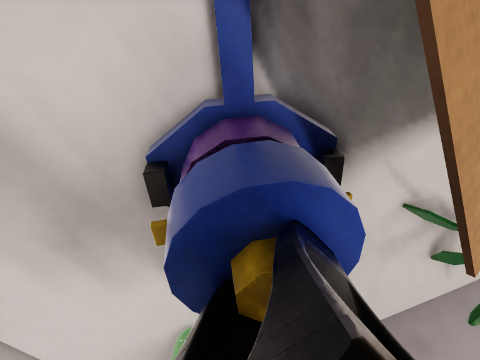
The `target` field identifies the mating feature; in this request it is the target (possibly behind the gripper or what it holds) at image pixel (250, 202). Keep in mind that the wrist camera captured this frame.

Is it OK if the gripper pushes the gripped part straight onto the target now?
No. Tilt the gripped part's rear end 4 degrees to the left and 3 degrees toward the viewer, pivoting on its leading end. Shift the gripped part 2.7 mm toward the viewer. Then push it straight on.

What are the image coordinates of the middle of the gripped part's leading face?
(253, 215)

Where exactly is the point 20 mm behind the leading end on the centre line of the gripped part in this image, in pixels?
(264, 250)

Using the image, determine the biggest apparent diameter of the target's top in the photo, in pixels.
142

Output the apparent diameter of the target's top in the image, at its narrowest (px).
115

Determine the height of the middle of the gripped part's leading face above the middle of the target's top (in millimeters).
6.4

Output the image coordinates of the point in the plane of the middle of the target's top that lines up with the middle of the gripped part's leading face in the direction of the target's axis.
(252, 206)

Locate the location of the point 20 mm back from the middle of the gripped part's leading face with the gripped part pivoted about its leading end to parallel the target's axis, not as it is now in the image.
(260, 249)
